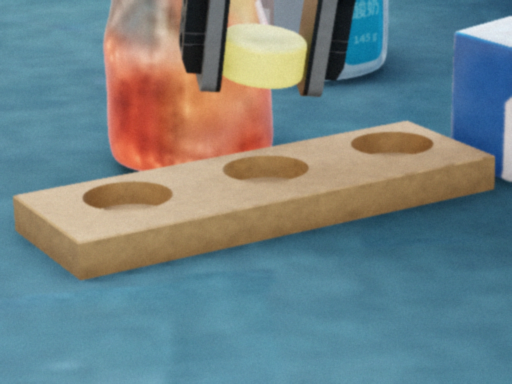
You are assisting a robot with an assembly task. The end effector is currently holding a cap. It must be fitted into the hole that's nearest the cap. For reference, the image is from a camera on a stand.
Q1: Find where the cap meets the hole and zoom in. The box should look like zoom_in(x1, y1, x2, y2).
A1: zoom_in(160, 20, 380, 240)
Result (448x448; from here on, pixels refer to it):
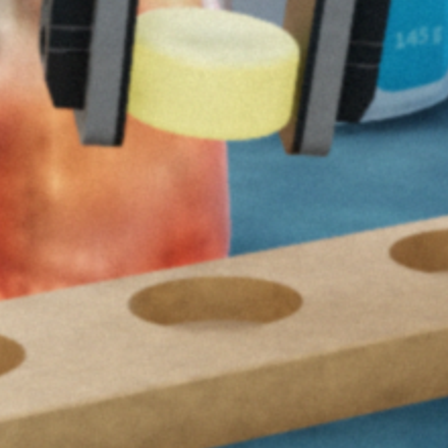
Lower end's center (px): [203, 110]
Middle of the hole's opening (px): [215, 302]
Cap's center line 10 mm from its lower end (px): [210, 54]
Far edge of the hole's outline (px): [214, 276]
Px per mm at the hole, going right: 5.8
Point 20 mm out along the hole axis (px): [212, 191]
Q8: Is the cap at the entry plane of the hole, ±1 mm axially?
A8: No
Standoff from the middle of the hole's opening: 35 mm
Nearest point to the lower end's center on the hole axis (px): [210, 104]
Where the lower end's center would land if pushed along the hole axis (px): [207, 309]
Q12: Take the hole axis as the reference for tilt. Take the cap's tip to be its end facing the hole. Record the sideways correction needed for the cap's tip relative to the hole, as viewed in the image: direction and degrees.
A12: Right, 8°
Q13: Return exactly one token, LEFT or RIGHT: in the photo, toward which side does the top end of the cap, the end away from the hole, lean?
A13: RIGHT
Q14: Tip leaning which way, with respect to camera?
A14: Away from the camera.
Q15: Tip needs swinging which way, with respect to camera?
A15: Toward the camera.
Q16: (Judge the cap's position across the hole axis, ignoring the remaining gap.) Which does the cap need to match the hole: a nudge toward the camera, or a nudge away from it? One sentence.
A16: It needs a nudge away from the camera.
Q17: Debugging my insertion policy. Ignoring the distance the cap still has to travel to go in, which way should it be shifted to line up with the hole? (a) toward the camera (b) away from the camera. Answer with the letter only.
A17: b
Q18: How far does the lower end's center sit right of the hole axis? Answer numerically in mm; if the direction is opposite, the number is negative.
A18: -1
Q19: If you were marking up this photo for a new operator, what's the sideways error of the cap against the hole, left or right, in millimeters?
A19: Left, 1 mm
